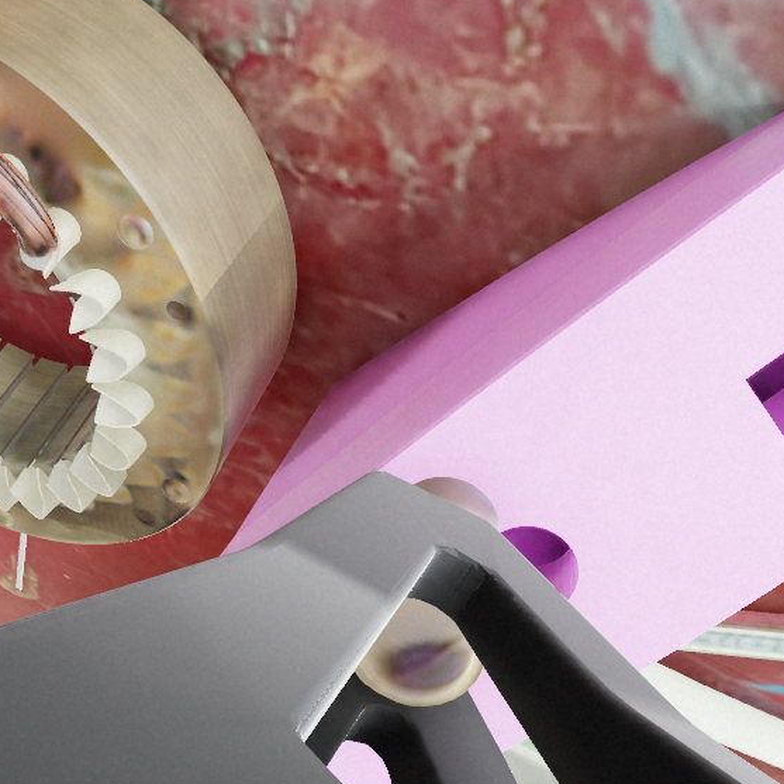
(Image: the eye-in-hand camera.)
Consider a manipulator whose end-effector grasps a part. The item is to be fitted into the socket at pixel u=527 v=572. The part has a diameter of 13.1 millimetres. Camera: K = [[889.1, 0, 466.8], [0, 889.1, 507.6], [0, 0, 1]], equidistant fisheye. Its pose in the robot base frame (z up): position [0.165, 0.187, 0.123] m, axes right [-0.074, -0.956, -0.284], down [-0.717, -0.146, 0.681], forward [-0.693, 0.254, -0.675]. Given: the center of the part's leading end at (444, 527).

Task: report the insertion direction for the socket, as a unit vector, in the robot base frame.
[-0.36, 0.20, -0.91]

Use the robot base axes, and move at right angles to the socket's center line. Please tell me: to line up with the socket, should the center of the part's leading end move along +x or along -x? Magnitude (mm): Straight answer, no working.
13.3 mm -x

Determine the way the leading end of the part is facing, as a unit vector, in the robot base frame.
[-0.35, 0.21, -0.91]

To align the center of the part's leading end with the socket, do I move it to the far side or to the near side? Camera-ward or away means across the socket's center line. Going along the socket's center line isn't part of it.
far side

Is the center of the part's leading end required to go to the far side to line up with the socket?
yes

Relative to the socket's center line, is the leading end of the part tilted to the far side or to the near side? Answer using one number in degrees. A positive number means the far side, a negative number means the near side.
-0.5

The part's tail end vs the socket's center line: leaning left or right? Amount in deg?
1.1° right

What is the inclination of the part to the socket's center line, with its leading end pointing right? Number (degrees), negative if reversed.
-1.1
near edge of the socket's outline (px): (536, 526)
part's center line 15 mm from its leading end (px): (429, 587)
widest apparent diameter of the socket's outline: 102 px
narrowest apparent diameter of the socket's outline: 90 px
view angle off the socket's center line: 27.4°
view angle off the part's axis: 25.8°
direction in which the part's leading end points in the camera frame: [0.08, -0.40, 0.91]
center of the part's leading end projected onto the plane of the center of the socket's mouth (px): (458, 478)
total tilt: 1.2°
